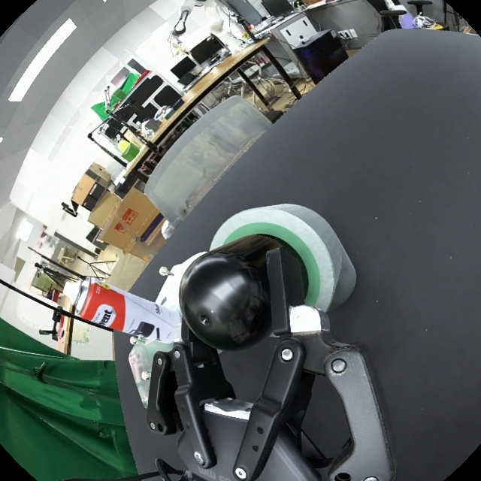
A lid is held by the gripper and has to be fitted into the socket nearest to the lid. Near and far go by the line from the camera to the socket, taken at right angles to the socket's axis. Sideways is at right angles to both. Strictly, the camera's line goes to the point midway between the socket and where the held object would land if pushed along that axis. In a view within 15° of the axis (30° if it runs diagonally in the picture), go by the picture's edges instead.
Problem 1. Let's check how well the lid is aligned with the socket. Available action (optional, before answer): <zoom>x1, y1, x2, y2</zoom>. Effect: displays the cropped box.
<zoom>160, 160, 360, 360</zoom>
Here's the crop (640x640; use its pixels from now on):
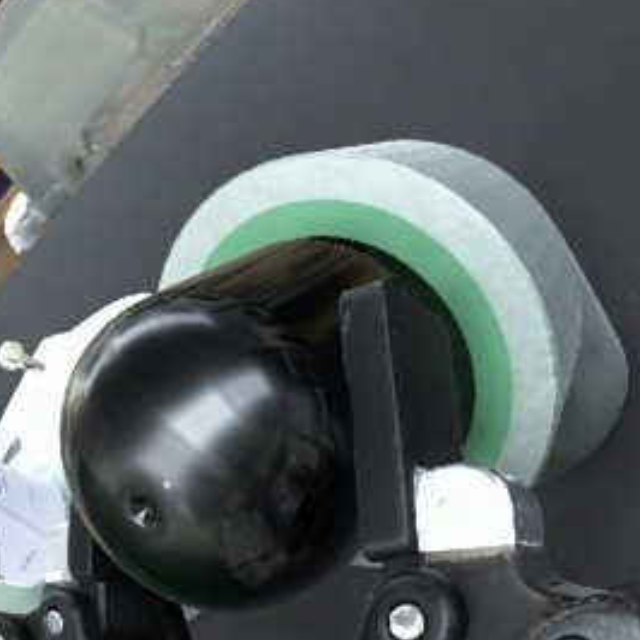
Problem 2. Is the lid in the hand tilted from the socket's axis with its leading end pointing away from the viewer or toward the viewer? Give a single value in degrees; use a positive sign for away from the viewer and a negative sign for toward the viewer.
1
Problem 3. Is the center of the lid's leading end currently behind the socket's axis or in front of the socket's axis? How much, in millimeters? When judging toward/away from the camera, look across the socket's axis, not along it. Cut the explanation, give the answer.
Behind, 0.7 mm
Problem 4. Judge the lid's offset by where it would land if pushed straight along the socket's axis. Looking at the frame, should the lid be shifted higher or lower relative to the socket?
Lower
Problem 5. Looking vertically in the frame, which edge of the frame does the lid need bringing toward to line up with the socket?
The bottom edge
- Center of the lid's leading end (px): [312, 375]
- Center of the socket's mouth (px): [331, 381]
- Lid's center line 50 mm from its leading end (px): [156, 500]
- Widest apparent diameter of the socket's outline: 290 px
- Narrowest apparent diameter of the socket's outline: 247 px
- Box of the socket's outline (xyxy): [209, 236, 474, 508]
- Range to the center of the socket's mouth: 13.6 cm
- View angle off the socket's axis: 33°
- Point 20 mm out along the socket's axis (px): [283, 421]
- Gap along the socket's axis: 3.0 mm
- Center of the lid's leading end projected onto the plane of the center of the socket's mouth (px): [319, 370]
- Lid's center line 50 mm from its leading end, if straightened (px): [149, 497]
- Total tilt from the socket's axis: 1°
